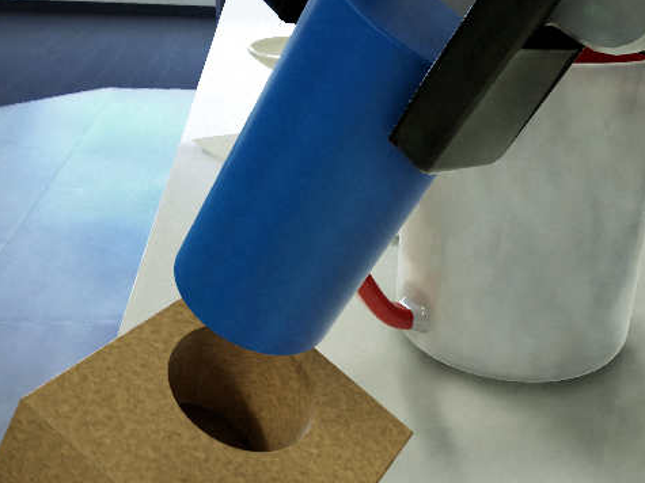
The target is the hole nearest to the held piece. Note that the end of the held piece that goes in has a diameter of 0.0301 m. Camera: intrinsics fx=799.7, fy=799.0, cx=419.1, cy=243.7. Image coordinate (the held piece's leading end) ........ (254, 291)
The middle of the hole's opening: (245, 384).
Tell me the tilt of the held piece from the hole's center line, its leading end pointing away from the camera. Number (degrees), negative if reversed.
-1

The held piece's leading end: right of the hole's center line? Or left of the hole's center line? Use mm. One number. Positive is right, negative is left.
-8.0

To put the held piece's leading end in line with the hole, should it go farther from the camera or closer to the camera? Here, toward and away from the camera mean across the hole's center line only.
Farther

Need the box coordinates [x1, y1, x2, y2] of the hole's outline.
[168, 324, 315, 452]

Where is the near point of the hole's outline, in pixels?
(212, 438)

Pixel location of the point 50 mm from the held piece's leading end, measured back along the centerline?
(394, 66)

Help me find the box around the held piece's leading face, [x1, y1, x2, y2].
[173, 233, 329, 356]

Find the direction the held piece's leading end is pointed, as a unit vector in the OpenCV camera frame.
[-0.52, 0.70, 0.49]

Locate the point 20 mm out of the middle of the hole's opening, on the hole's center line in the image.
(287, 320)

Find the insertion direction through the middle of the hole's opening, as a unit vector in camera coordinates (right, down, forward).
[-0.51, 0.69, 0.51]

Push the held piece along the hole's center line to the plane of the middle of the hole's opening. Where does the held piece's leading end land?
(202, 376)

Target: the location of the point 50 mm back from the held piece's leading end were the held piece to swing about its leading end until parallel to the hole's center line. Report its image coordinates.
(393, 68)

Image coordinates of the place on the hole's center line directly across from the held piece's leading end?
(299, 303)
